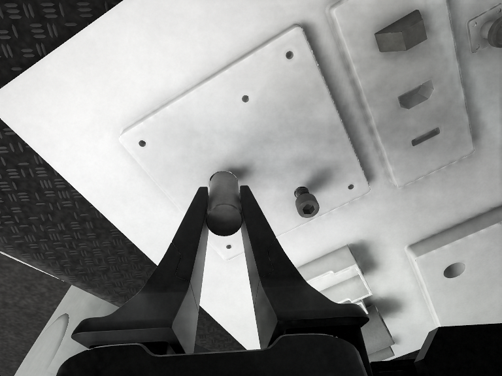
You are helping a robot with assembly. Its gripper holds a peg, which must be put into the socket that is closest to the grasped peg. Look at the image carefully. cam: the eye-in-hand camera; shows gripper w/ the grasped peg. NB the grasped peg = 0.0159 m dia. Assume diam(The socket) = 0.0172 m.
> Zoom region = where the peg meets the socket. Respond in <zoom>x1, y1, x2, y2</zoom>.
<zoom>140, 140, 300, 300</zoom>
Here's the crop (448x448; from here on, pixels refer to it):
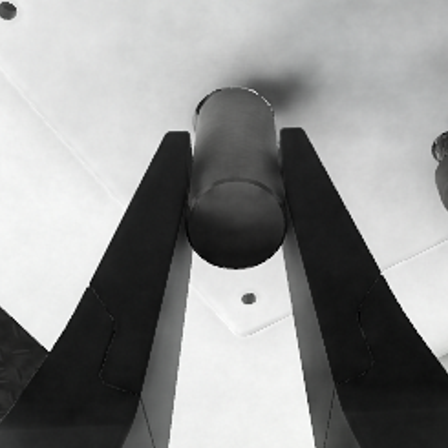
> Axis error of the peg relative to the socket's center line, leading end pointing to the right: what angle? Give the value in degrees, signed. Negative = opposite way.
+0.6
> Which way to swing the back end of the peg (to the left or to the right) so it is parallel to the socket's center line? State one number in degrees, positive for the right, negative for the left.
+0.6
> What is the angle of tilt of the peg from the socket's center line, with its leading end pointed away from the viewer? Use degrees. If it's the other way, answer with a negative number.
+12.4
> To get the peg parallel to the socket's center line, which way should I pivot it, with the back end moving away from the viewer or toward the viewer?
away
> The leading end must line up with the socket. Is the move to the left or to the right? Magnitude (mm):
left, 0.4 mm
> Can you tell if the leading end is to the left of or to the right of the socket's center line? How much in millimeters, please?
right, 0.4 mm
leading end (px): (235, 124)
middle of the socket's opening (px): (234, 122)
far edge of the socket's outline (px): (235, 155)
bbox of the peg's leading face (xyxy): [197, 87, 274, 159]
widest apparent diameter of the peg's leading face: 77 px
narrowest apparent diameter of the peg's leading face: 72 px
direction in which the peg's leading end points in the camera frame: [-0.08, -0.33, 0.94]
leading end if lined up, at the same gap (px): (234, 138)
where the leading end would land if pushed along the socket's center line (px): (235, 107)
